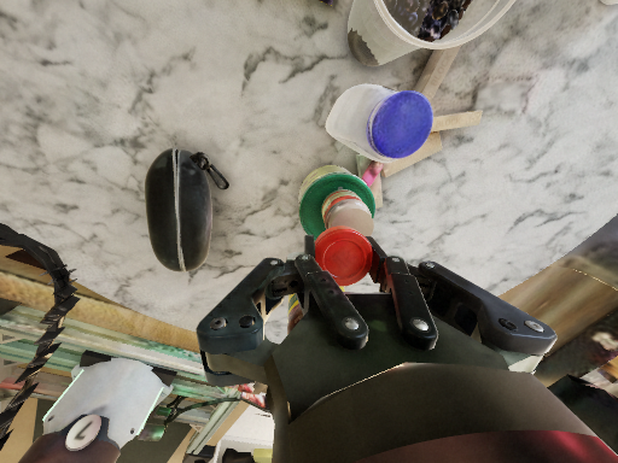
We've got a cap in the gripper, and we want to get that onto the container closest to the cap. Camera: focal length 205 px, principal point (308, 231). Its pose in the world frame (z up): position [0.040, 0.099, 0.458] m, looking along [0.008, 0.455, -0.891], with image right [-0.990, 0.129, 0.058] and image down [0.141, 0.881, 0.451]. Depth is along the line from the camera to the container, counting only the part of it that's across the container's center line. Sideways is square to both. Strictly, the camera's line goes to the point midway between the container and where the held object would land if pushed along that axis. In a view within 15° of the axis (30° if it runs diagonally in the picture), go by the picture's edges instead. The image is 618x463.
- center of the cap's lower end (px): (340, 253)
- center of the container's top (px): (352, 229)
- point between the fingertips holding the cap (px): (336, 245)
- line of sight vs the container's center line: 30.2°
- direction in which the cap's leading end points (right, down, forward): [-0.03, -0.24, 0.97]
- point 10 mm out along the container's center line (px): (355, 234)
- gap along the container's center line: 28.8 mm
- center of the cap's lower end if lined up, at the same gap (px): (361, 245)
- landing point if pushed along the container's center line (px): (333, 235)
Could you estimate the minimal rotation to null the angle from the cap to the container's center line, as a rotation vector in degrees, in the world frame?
[-13, 0, 0]
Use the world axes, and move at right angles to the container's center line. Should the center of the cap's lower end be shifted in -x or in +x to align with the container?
-x
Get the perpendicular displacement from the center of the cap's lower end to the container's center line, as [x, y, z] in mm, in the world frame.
[-16.9, -4.0, 0.0]
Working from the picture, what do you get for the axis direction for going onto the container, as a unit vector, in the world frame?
[0.00, 0.00, -1.00]
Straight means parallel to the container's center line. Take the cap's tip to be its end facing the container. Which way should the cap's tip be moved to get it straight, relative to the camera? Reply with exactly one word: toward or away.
toward
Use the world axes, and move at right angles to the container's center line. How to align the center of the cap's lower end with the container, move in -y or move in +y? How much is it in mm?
-y, 4.0 mm
